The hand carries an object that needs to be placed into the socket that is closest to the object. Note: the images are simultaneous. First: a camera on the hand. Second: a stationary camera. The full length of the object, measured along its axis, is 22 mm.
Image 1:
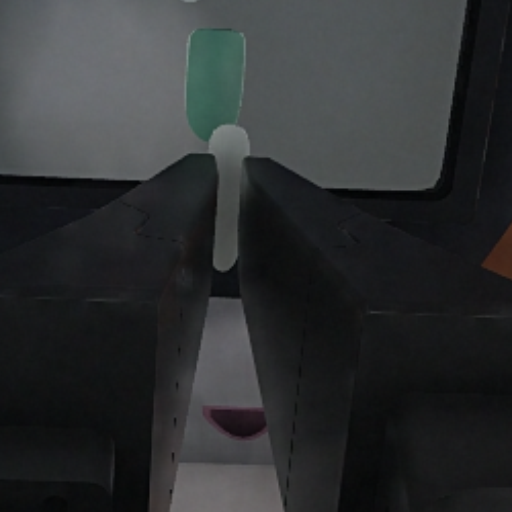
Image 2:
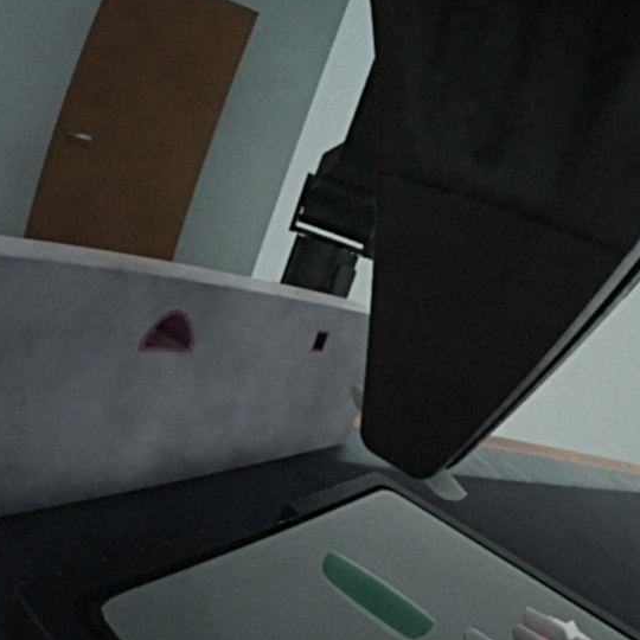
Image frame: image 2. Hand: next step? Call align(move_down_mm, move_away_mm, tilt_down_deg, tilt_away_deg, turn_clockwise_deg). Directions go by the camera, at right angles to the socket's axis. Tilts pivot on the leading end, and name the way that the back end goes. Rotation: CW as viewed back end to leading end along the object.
align(5.7, -3.5, -15, -4, 0)
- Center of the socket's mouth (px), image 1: (242, 423)
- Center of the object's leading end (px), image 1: (222, 270)
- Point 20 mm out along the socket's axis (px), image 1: (249, 324)
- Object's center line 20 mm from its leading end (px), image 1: (229, 138)
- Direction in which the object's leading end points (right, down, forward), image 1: [-0.05, 0.98, 0.20]
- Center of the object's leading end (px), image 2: (352, 387)
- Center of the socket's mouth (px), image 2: (172, 330)
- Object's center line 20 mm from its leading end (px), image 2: (452, 487)
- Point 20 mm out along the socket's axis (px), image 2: (254, 378)
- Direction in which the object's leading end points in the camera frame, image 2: [-0.60, -0.67, 0.45]
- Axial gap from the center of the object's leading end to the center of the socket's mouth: 0.033 m
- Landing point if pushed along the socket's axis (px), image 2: (200, 308)
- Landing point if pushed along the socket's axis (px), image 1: (211, 442)
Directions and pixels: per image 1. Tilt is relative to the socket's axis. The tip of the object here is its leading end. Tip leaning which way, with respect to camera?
Toward the camera.
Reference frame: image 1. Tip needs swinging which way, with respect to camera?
Away from the camera.
